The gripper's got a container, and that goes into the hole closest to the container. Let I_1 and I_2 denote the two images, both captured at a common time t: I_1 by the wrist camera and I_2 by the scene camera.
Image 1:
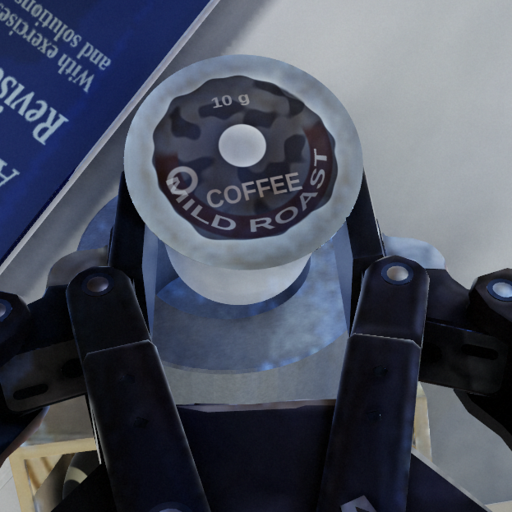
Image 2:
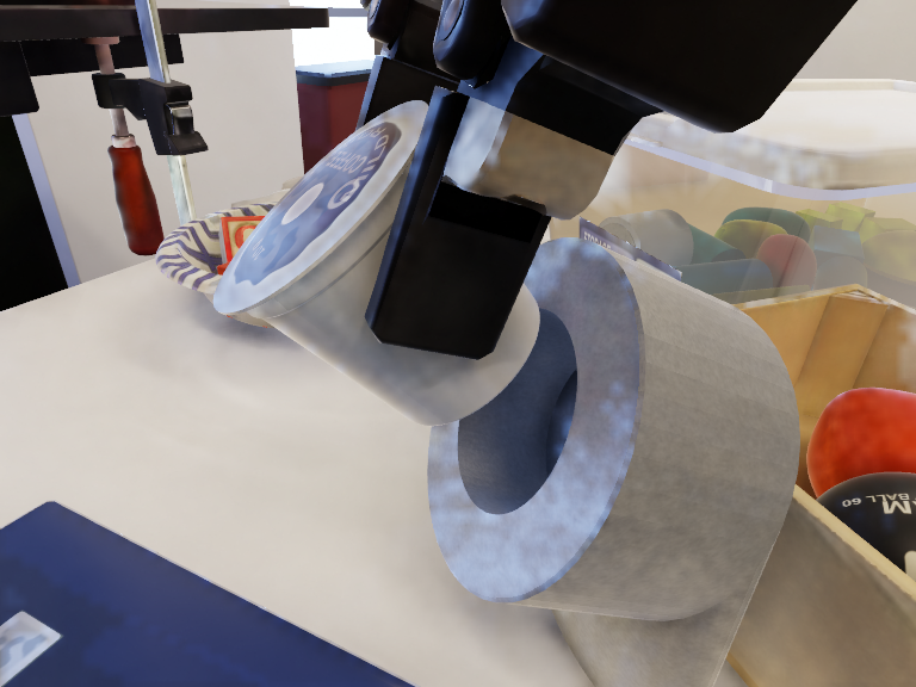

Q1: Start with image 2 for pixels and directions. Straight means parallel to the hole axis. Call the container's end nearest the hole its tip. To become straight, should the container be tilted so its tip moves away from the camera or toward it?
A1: It should be tilted so its tip moves toward the camera.
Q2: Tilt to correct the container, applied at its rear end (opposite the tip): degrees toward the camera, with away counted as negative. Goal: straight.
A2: -12°
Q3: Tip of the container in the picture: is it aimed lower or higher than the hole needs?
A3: lower
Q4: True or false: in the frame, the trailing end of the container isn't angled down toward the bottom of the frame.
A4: True
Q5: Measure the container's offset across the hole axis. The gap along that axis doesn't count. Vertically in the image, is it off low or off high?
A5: High
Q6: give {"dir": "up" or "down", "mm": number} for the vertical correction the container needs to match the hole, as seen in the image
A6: {"dir": "down", "mm": 8.5}
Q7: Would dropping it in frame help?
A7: Yes
